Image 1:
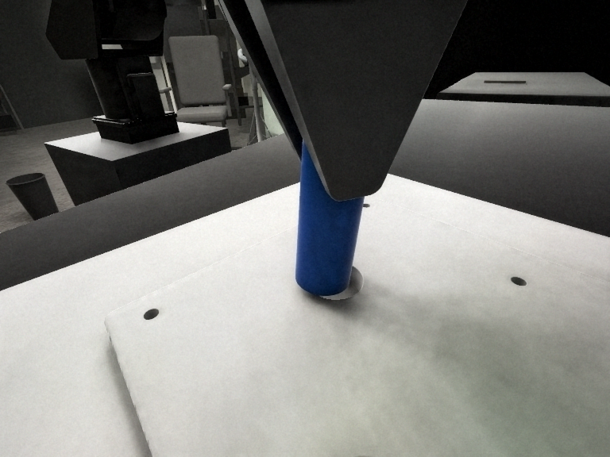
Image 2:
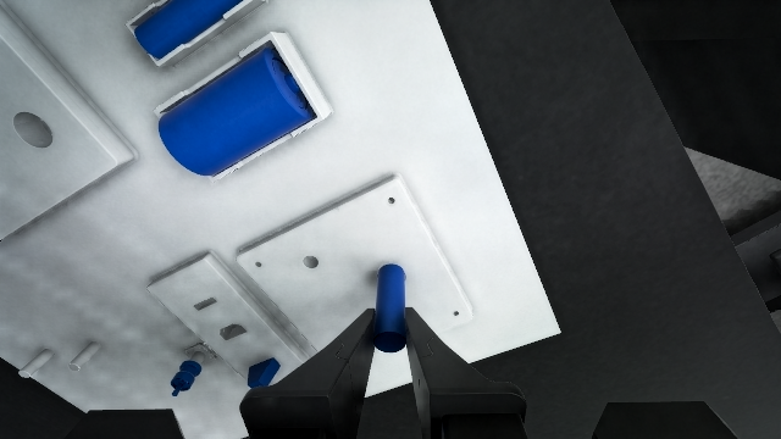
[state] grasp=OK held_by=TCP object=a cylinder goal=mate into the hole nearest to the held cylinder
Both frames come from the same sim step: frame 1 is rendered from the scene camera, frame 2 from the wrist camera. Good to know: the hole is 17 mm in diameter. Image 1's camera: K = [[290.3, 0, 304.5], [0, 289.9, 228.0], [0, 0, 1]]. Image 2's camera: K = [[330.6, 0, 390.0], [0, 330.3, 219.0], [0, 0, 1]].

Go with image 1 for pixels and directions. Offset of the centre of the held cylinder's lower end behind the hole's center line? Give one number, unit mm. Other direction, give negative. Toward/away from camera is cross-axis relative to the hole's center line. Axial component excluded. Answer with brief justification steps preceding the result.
Image 1: leading end at (322, 278), hole at (334, 278)
Image 2: leading end at (391, 273), hole at (391, 277)
Let g be the gap along the axis, d the offset away from image 1's camera, and s the offset to the right in image 1
s ≈ -3.5 mm
In image 1 it looks -0.1 mm out along the axis: 0.76 g + 0.65 d + 0.02 s = -0.1
In image 2 it looks -0.2 mm across the axis (right is positive): 0.95 d - 0.3 s = -0.2
Solving: g = 1.1 mm, d = -1.3 mm
So: -1.3

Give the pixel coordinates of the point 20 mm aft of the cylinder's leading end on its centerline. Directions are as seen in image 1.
(329, 218)

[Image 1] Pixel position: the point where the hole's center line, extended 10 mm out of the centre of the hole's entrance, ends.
(334, 251)

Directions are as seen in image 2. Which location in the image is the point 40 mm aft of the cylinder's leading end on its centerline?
(390, 327)

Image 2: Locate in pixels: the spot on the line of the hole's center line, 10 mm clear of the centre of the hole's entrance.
(391, 287)

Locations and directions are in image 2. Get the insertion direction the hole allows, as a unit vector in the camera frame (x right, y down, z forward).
[0.01, -0.46, 0.89]

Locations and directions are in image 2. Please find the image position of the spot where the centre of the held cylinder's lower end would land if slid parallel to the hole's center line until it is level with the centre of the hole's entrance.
(391, 272)

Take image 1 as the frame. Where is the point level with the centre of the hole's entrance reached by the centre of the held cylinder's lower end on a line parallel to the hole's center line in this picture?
(322, 280)

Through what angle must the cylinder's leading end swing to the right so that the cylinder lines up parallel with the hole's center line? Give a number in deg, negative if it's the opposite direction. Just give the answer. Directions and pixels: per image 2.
0
